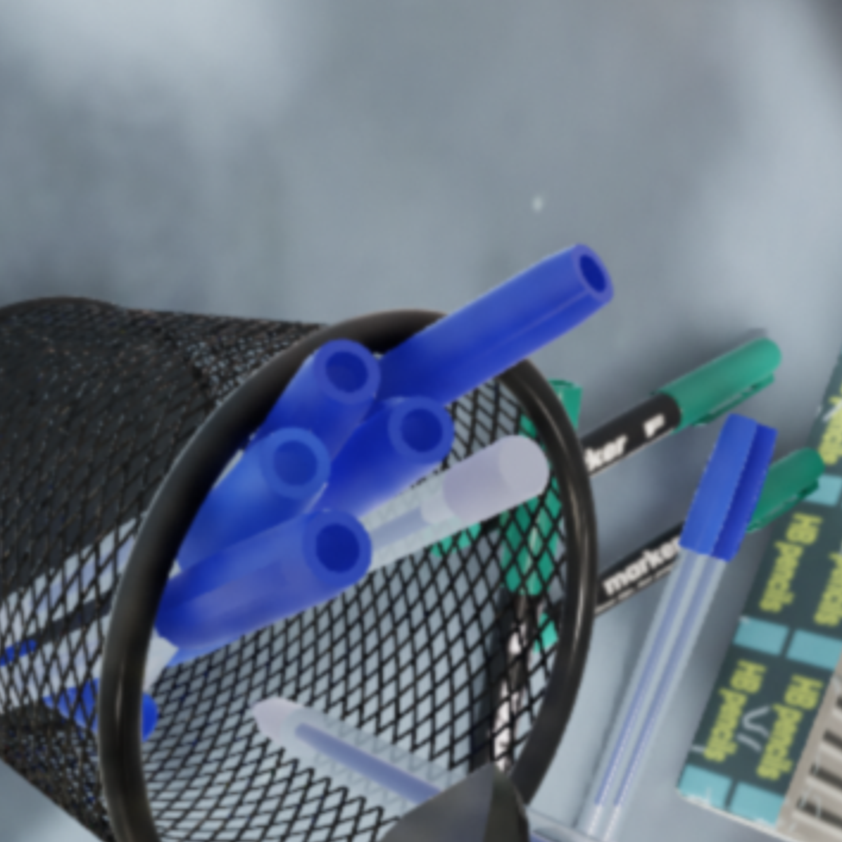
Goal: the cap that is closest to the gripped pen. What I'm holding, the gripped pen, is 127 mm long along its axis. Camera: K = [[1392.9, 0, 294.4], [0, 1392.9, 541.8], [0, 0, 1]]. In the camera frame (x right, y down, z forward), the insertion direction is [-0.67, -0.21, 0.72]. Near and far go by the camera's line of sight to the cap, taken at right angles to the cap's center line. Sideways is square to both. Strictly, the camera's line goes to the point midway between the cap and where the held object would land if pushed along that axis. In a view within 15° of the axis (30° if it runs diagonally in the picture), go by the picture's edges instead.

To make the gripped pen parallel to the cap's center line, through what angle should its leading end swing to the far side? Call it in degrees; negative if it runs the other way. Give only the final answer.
-24
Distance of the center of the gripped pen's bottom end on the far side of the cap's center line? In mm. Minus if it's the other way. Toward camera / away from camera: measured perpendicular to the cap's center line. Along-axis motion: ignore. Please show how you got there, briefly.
Leading end at (250, 704), cap at (136, 720)
Gap along the axis ≈ 16.2 mm
Pushed straight in, it lands at (189, 676)
Its miss has a component of 28.2 px to the far side
Scale that way ≈ 4.47 px/mm
Offset = 28.2 / 4.47 = 6.3 mm
Answer: 6.3
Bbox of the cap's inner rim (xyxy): [117, 698, 154, 742]
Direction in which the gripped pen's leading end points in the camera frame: [-0.34, -0.05, 0.94]
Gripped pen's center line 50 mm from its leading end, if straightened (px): (487, 813)
